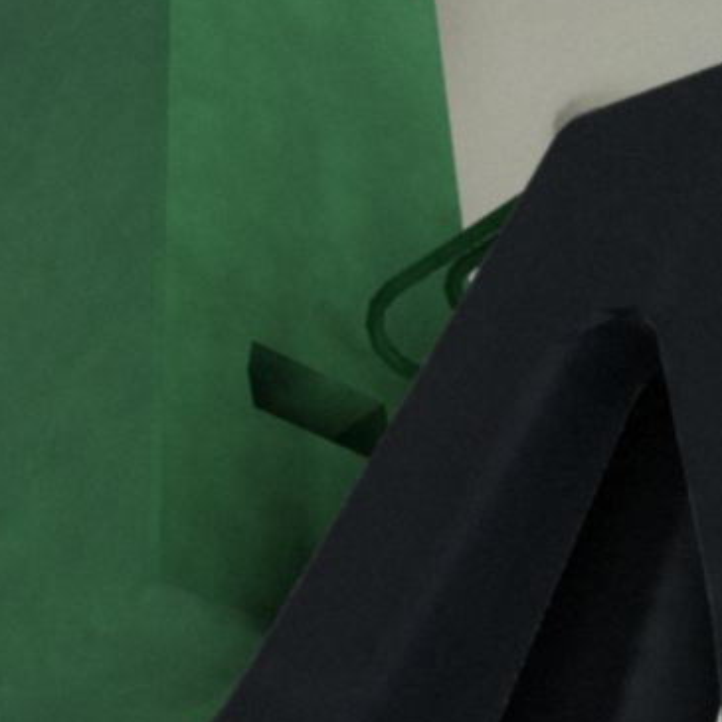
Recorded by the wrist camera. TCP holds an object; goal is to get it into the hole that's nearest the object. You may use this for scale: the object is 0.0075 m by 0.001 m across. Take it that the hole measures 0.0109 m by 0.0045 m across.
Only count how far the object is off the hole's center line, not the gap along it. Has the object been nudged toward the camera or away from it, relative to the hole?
Away from it
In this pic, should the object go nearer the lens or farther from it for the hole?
Nearer
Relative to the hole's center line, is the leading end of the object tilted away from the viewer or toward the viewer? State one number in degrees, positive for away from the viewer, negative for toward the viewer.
-2
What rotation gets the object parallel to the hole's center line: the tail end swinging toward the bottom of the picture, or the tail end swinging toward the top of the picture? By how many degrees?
Up, 1°
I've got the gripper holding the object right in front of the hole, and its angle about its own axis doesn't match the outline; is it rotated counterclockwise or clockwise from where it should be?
It's rotated 27° clockwise from where it should be.
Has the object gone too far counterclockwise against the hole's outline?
No
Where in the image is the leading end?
[382, 359]
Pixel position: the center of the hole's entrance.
[322, 405]
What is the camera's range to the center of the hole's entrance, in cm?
10.7 cm
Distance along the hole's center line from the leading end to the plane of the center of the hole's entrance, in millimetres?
2.5 mm
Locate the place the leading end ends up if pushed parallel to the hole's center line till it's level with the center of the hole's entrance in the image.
[351, 379]
